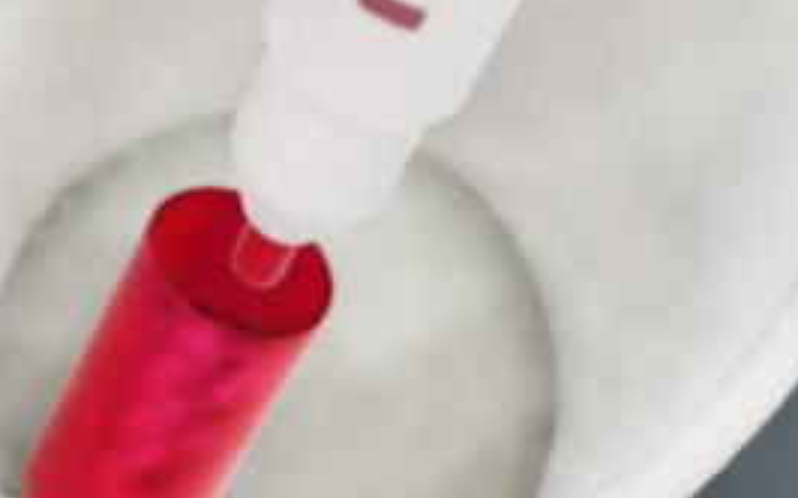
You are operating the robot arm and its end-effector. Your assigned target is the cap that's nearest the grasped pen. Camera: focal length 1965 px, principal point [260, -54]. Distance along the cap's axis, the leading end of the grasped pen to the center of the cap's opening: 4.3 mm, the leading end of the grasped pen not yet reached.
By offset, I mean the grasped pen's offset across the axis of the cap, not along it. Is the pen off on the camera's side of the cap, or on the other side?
the camera's side

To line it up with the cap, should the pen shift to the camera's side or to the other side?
the other side

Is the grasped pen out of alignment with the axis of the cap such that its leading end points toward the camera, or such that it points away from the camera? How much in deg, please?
away, 6°

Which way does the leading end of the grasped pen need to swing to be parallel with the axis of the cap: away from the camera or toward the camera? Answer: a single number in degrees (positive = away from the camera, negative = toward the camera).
-6

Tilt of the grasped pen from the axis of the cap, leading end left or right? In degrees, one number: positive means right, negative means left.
2

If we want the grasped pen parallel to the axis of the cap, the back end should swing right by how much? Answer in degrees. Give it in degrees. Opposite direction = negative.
2

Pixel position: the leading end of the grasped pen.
[252, 273]

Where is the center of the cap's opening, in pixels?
[242, 258]

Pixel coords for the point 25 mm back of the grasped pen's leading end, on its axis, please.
[371, 38]

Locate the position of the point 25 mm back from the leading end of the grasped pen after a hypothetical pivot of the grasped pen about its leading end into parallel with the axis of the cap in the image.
[392, 24]

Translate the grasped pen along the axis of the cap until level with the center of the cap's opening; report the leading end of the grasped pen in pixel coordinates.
[231, 311]
